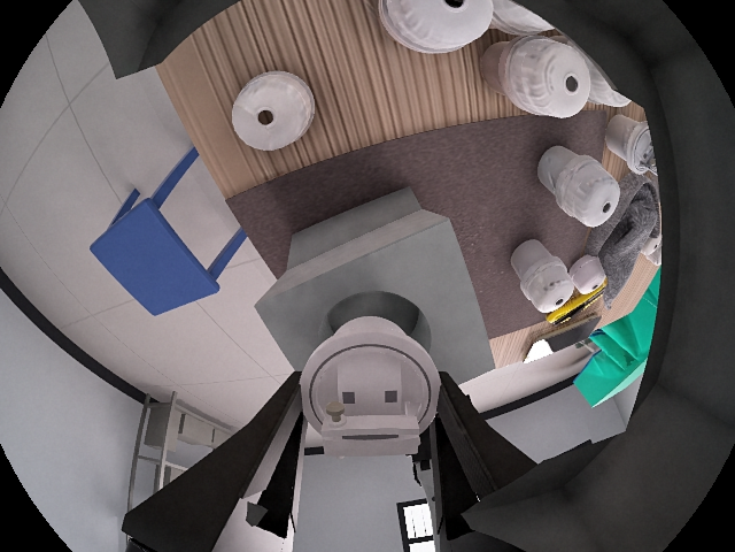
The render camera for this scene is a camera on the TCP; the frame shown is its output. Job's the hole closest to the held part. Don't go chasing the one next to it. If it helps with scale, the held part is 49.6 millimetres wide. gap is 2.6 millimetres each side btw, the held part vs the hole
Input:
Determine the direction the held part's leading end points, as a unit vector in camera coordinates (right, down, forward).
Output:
[0.01, -0.12, 0.99]

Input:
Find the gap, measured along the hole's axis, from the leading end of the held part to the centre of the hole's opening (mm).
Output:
4.9

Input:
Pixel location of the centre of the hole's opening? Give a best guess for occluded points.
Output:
(374, 344)

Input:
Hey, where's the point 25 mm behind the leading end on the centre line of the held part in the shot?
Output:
(370, 381)

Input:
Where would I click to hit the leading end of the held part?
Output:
(370, 356)

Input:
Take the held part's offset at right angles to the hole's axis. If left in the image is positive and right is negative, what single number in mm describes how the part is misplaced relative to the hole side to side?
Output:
+2.4 mm

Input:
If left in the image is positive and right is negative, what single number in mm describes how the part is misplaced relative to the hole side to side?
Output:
+2.4 mm

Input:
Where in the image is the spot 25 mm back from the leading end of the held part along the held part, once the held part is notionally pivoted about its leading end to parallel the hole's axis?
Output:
(370, 390)

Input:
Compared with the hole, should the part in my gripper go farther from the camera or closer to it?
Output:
It should go closer to the camera.

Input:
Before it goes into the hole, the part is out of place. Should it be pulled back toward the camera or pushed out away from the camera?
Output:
Pulled back

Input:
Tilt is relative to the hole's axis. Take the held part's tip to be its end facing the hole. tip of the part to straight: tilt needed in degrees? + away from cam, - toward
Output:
-10°

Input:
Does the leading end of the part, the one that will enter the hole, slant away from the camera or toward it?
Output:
away

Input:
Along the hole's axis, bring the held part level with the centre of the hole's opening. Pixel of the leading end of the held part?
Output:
(369, 350)

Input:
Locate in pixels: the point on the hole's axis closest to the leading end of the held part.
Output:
(375, 350)
